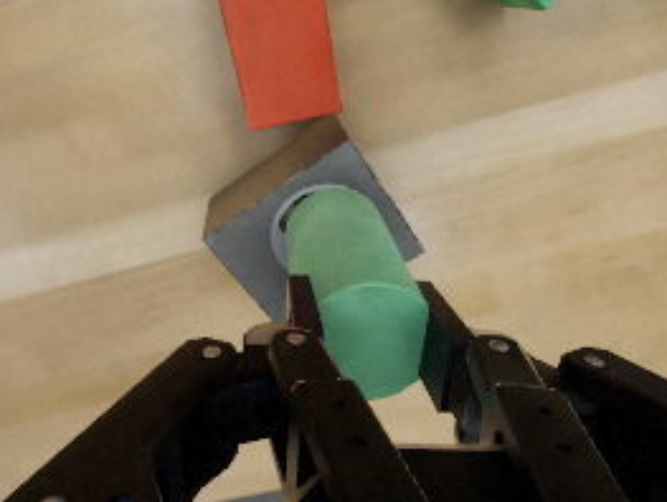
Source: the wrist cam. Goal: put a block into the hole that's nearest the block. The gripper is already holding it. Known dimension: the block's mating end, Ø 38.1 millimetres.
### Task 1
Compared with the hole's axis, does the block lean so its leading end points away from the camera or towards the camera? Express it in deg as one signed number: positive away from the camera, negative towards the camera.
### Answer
0

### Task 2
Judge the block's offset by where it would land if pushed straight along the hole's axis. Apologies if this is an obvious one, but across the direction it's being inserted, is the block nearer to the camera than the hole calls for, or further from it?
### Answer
nearer

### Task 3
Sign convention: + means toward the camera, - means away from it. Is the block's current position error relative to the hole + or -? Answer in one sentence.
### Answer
The error is +.

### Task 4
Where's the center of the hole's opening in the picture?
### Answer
(324, 235)

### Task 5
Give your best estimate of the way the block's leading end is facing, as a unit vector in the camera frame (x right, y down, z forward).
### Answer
[0.00, -0.43, 0.90]

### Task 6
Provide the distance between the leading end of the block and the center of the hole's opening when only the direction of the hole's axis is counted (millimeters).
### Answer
3.5 mm

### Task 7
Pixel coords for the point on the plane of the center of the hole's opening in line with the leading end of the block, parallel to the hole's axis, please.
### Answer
(332, 228)

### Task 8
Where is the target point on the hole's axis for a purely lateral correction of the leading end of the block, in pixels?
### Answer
(326, 239)

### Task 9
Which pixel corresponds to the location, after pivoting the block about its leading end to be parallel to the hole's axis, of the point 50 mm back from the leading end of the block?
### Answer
(354, 299)
